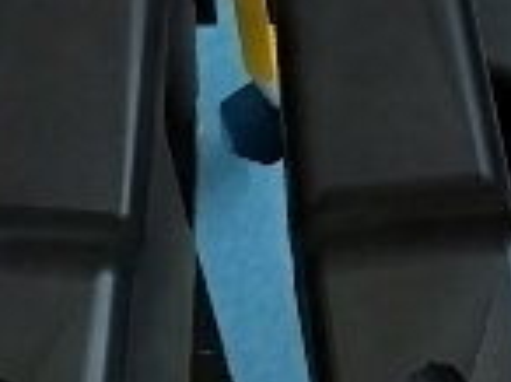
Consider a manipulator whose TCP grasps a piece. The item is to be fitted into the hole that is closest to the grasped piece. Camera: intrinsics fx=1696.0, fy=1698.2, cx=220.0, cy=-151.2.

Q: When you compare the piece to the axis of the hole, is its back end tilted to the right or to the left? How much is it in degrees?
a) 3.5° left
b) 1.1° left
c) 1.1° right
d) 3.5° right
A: d

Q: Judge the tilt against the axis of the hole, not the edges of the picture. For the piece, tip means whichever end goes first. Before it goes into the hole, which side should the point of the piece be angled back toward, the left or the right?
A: It should be angled back toward the right.

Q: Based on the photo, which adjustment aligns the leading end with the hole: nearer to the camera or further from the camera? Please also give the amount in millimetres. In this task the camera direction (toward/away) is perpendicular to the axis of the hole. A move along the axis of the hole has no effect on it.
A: Further, 0.6 mm

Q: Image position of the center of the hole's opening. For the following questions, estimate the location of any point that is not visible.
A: (264, 120)

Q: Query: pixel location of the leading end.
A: (279, 109)

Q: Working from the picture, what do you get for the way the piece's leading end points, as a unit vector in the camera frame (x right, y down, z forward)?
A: [0.09, 0.59, 0.81]

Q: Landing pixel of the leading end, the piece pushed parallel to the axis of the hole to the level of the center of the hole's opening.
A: (282, 119)

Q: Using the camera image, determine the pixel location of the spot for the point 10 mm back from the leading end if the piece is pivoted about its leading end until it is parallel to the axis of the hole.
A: (269, 70)
